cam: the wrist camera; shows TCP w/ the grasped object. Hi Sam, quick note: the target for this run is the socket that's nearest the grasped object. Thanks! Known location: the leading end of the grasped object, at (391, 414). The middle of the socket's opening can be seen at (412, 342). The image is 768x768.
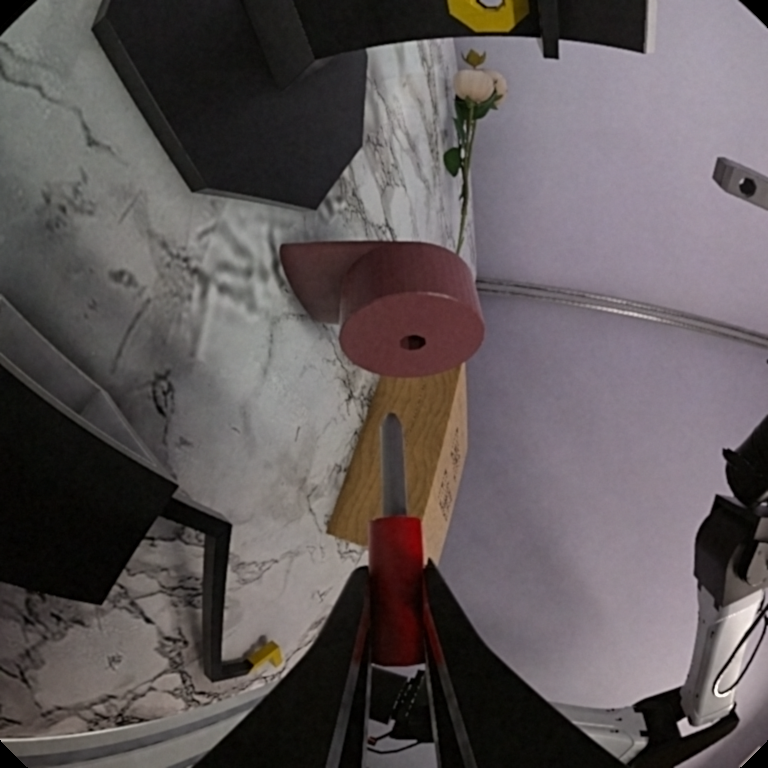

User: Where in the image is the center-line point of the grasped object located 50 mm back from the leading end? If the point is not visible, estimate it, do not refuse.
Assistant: (396, 567)
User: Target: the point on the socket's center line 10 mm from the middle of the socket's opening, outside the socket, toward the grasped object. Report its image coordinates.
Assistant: (414, 366)
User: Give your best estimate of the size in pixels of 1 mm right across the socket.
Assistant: 2.7
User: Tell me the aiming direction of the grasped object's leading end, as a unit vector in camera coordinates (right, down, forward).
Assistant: [-0.03, -0.83, 0.56]
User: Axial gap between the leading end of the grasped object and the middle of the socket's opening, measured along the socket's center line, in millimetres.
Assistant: 26.8 mm
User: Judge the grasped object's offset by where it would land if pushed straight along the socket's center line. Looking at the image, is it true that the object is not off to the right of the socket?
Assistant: Yes
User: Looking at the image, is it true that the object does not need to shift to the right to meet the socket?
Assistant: No
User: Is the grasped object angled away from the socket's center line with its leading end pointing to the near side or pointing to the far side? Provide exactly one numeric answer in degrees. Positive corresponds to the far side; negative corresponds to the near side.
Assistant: 6
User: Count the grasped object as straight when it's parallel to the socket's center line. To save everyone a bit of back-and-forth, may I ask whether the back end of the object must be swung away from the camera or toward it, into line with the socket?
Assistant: Away
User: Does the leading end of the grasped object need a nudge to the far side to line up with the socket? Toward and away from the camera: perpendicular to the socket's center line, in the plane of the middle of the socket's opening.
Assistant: No
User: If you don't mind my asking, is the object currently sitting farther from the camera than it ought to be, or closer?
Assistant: farther
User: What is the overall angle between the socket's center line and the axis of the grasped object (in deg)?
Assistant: 6°
